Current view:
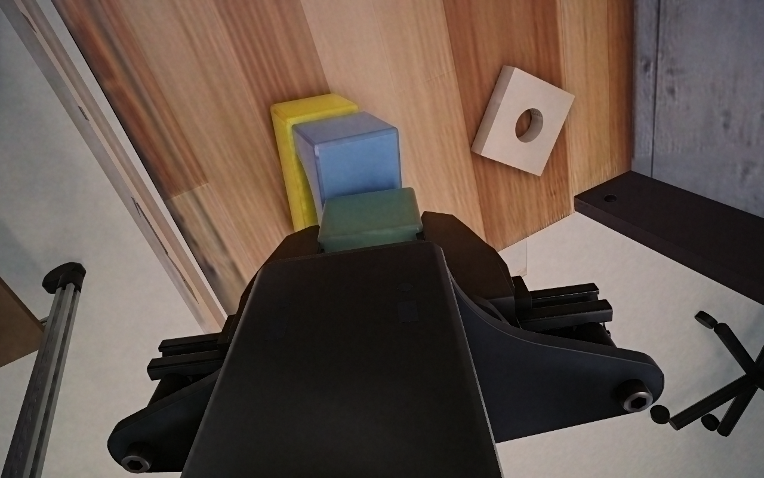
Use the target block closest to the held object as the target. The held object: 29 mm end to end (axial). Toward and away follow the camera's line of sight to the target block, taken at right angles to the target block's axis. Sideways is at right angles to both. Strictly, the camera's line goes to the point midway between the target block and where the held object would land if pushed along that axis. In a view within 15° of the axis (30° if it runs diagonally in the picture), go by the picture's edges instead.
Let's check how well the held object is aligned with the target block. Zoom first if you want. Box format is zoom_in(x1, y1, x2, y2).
zoom_in(170, 0, 530, 360)
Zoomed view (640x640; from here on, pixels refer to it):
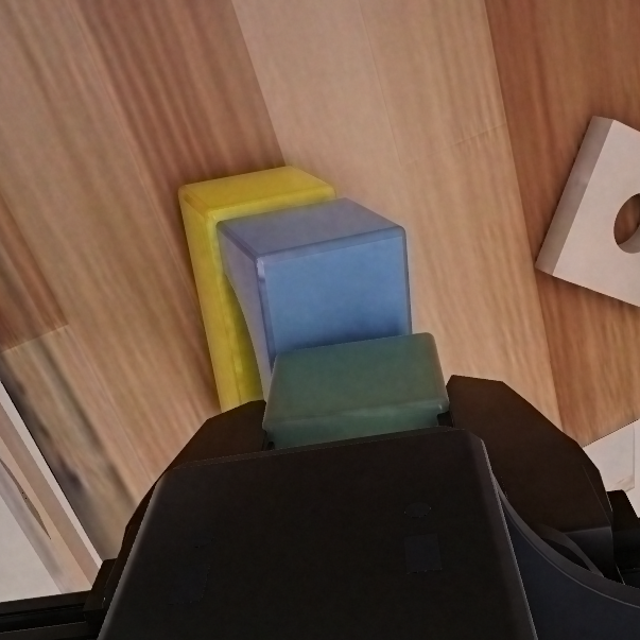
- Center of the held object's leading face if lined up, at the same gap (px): [364, 407]
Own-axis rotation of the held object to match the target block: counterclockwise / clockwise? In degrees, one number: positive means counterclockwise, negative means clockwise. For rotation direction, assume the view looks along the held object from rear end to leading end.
-3
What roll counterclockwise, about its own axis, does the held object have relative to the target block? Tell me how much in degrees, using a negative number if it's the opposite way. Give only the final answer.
3
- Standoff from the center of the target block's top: 7.4 mm
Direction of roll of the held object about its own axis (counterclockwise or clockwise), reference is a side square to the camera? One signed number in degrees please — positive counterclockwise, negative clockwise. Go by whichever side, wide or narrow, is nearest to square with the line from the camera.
6
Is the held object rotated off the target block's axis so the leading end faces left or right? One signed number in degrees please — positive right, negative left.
18
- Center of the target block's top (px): [349, 392]
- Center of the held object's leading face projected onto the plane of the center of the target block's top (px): [349, 393]
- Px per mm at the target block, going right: 5.1
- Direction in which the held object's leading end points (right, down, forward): [-0.03, -0.46, 0.89]
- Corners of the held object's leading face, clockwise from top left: [274, 350], [433, 328], [448, 463], [301, 482]
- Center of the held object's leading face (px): [364, 408]
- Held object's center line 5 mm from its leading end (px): [364, 421]
